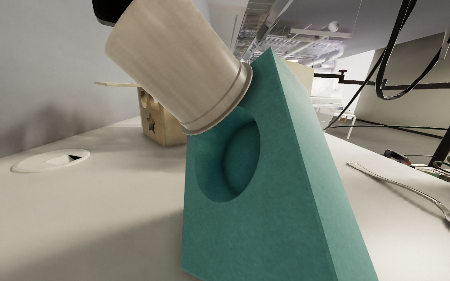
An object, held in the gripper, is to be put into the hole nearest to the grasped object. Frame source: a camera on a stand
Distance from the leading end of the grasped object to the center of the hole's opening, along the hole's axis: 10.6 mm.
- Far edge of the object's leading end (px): (195, 96)

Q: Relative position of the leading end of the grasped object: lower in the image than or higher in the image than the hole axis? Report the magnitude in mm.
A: 26.4 mm higher
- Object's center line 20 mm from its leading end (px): (185, 68)

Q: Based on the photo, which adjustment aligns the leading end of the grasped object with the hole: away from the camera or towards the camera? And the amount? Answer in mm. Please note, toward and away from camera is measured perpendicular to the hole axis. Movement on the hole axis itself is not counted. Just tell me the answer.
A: 10.2 mm towards
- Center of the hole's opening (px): (220, 151)
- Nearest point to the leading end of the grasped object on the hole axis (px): (204, 147)
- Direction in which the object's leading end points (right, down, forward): [0.61, 0.52, 0.60]
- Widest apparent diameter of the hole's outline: 98 px
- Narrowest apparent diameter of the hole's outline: 63 px
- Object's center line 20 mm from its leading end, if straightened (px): (179, 79)
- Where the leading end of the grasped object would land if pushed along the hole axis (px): (226, 105)
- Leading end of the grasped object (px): (212, 97)
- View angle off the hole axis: 52 degrees
